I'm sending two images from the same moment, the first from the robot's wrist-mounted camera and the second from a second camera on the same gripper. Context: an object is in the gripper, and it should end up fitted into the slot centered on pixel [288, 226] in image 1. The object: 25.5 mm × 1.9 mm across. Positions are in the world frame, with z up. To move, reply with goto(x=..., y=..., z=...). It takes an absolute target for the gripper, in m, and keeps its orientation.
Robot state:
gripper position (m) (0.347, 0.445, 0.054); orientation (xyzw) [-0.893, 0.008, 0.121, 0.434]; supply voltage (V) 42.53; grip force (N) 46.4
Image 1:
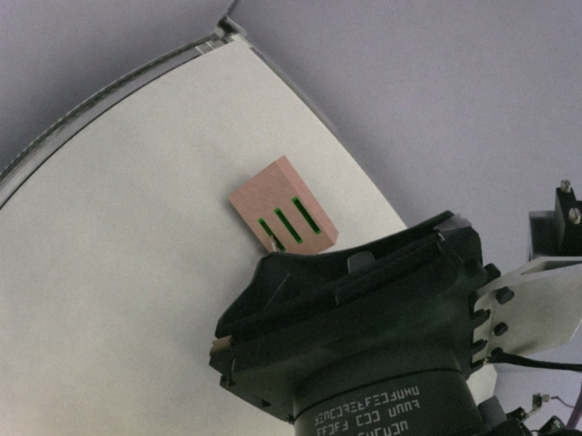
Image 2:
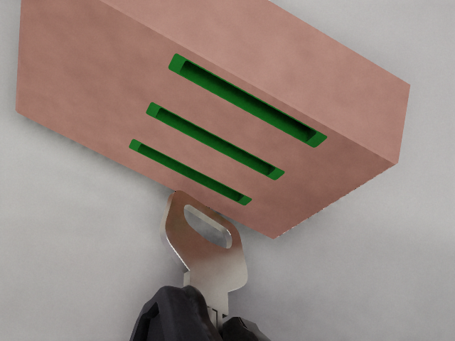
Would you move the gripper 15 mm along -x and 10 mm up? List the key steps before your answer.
Now at (0.347, 0.445, 0.054)
Move by (-0.015, 0.000, 0.010)
x: 0.347 - 0.015 = 0.332
y: 0.445 + 0.000 = 0.445
z: 0.054 + 0.010 = 0.064
=> goto(x=0.332, y=0.445, z=0.064)
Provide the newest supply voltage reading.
42.53 V
